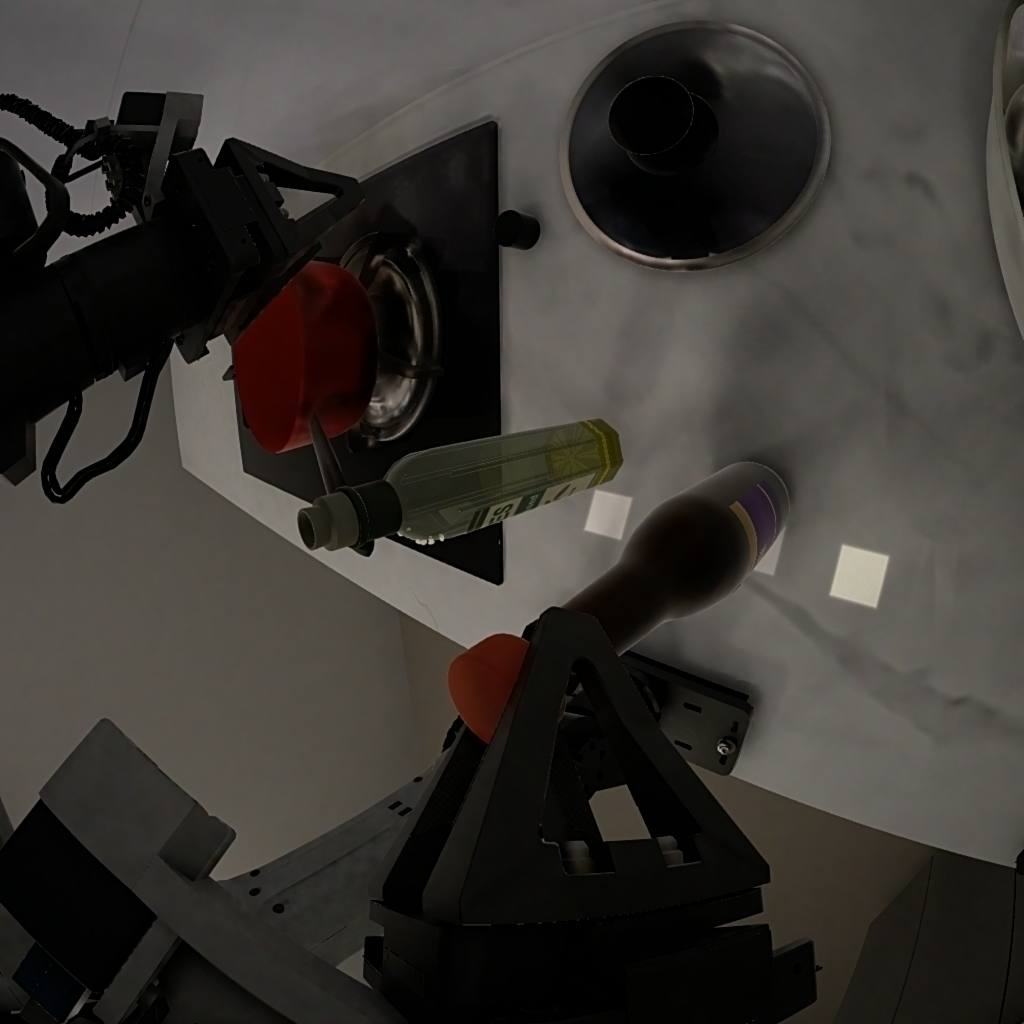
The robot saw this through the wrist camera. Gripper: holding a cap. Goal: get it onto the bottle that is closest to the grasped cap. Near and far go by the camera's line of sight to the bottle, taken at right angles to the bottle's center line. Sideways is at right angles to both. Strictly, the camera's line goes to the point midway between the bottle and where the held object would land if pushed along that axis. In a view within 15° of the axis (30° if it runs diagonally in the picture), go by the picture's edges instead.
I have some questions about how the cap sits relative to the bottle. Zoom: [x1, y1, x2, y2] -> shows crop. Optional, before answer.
[470, 570, 680, 780]
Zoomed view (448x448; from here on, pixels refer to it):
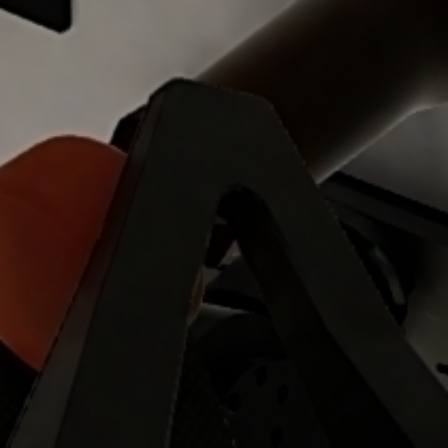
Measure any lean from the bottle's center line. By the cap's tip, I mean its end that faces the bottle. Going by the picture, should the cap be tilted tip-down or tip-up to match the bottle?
tip-down
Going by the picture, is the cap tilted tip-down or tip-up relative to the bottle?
tip-up
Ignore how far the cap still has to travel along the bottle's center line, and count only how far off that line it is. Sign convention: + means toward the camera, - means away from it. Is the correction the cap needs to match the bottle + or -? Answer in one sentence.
The correction is -.
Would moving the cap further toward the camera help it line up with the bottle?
No
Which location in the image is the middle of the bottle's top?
(167, 194)
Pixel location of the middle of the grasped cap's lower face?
(111, 235)
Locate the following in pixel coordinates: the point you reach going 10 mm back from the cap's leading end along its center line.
(57, 276)
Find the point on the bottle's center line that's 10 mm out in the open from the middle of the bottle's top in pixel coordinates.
(121, 227)
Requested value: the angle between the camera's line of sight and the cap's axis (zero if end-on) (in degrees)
54
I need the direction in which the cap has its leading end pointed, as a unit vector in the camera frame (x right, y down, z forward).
[0.66, -0.28, 0.70]
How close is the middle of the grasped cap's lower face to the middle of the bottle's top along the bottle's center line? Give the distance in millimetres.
17 mm
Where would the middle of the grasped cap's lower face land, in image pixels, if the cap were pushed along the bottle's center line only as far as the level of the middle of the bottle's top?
(194, 176)
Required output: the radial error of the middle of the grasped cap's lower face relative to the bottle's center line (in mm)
7
